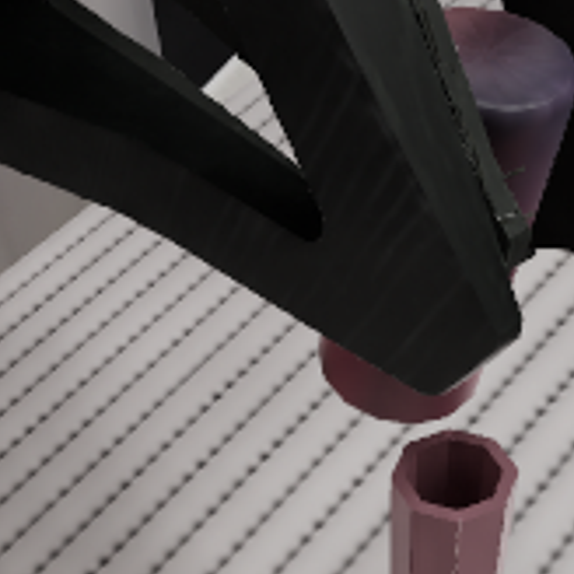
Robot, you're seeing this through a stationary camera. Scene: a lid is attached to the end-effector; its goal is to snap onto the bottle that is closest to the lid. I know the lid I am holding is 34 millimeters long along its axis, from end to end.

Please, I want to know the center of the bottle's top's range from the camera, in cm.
10.4 cm
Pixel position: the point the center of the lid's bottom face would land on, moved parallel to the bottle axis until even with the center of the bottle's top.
[396, 408]
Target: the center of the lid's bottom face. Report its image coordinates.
[396, 367]
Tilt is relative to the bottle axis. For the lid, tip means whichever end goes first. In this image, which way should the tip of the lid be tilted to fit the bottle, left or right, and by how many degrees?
Right, 11 degrees
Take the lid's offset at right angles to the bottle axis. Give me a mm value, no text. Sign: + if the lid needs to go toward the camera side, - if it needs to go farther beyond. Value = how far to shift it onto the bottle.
9
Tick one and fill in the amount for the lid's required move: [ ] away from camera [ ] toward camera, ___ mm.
Toward camera, 9 mm
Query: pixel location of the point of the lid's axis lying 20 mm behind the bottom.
[441, 205]
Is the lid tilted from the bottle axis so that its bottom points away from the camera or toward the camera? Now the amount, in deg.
3° away
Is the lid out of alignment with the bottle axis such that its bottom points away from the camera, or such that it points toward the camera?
Away
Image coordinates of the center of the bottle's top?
[454, 473]
